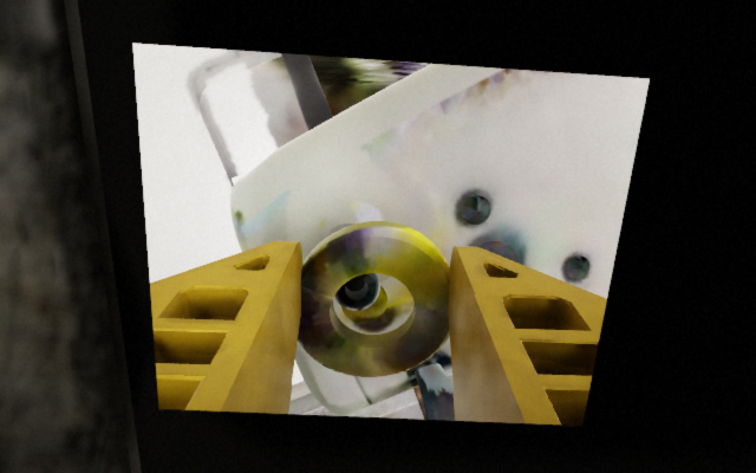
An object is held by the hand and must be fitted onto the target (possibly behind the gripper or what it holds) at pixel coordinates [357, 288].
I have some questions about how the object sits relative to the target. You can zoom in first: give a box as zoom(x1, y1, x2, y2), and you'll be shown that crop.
zoom(220, 160, 520, 460)
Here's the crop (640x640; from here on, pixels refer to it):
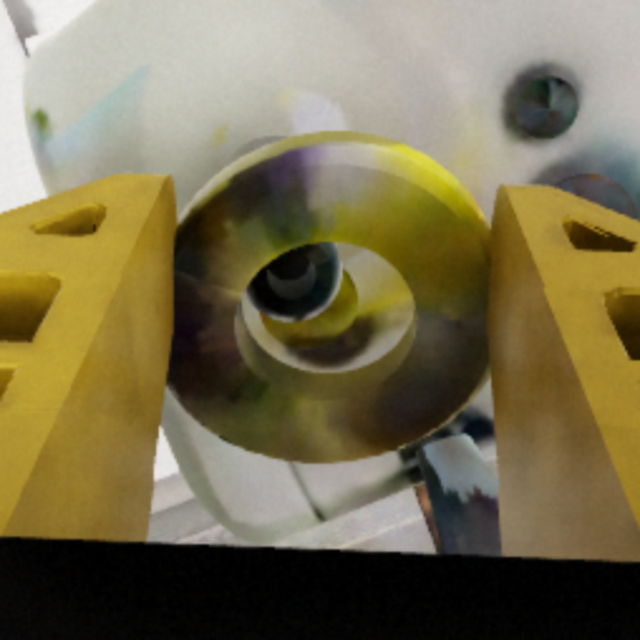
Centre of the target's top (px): [293, 275]
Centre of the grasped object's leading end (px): [324, 295]
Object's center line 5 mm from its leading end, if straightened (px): [329, 313]
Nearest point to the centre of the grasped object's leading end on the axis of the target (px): [299, 300]
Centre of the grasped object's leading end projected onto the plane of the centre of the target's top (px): [317, 270]
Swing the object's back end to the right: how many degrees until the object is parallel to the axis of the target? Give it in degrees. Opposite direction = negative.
+9
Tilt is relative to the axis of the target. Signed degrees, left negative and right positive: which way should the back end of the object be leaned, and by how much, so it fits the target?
+9°
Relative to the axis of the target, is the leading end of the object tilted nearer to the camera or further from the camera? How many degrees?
7° nearer
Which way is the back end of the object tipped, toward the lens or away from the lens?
Away from the lens
